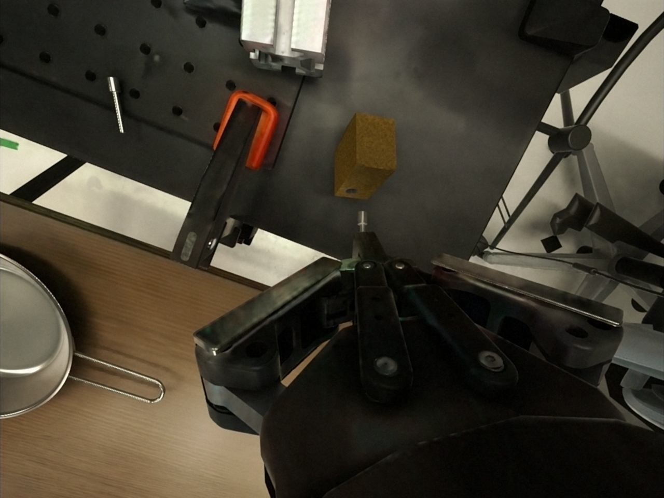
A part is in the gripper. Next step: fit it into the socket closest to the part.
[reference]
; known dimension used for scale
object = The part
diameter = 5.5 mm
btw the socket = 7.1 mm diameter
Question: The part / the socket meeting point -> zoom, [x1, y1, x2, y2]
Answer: [310, 150, 410, 250]
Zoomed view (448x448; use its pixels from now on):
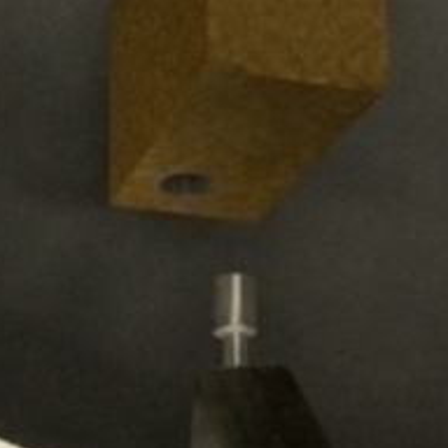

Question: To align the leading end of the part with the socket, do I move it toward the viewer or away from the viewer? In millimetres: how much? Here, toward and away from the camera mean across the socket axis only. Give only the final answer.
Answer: 2 mm toward

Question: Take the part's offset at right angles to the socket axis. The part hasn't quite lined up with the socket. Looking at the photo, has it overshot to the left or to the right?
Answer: It has overshot to the right.
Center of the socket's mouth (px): [186, 184]
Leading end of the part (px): [233, 279]
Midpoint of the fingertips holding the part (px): [241, 427]
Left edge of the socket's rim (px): [158, 185]
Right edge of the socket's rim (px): [213, 183]
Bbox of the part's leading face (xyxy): [212, 272, 255, 286]
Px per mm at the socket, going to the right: 7.7
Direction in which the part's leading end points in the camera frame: [0.00, -0.97, 0.22]
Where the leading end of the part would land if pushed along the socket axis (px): [232, 190]
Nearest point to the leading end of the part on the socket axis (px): [186, 274]
